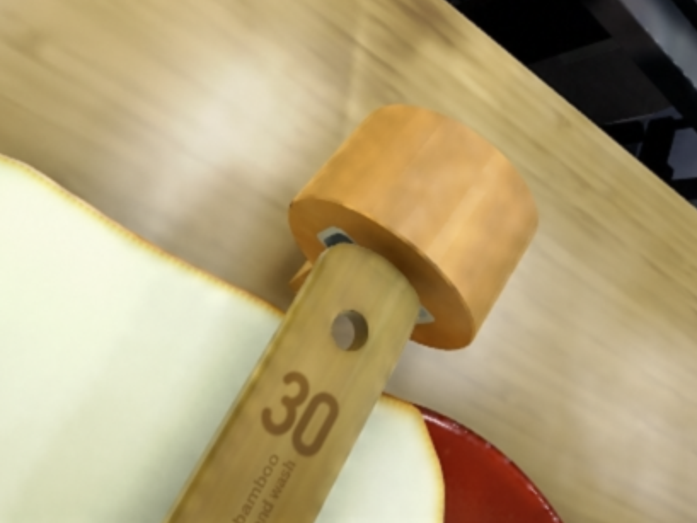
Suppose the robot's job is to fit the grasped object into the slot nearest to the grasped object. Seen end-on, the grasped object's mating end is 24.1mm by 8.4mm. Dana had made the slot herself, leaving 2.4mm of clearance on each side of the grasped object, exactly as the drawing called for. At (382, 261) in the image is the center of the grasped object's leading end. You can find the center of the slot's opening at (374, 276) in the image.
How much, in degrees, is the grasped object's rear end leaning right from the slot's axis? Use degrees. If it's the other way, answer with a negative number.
6
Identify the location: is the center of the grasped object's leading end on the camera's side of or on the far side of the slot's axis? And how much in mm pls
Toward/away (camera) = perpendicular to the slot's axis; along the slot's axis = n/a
camera's side, 16.1 mm
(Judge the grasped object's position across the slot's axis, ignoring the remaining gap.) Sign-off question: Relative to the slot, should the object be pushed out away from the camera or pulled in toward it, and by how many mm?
Out away from the camera, 16.1 mm
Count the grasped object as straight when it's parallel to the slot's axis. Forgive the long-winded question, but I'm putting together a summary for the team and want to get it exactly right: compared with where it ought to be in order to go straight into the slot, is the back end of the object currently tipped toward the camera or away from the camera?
Away
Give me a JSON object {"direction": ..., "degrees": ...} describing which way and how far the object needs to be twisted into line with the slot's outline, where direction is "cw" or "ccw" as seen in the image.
{"direction": "cw", "degrees": 4}
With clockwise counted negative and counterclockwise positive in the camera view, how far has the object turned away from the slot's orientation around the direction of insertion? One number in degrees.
+4°
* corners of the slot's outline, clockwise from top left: (320, 240), (341, 230), (430, 315), (404, 319)
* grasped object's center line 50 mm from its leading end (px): (249, 492)
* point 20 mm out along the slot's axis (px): (324, 345)
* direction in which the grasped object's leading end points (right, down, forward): [0.50, -0.72, 0.48]
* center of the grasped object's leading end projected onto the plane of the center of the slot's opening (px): (387, 253)
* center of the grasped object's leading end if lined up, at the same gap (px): (368, 284)
